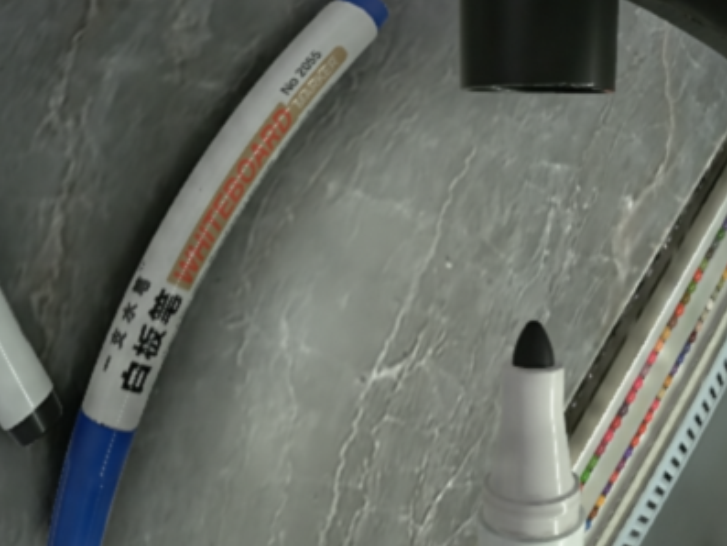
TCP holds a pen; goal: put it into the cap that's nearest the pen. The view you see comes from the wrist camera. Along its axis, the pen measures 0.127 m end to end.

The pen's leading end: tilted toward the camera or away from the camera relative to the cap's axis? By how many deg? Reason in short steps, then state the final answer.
Leading end at (533, 320)
20 mm back along its center line: (531, 485)
If it were straight, that would be at (531, 466)
The difference has a component of 22.2 px toward the camera
At about 5.1 px/mm, that's 22.2 / 5.1 = 4.4 mm
Its tail end leans asin(4.4 / 20) = 13° that way, so its leading end points away from the camera
=> 13° away
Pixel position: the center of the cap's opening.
(537, 89)
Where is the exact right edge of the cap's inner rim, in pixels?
(605, 92)
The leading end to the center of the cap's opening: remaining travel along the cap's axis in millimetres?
24.3 mm
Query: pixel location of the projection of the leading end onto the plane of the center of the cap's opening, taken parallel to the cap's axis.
(537, 89)
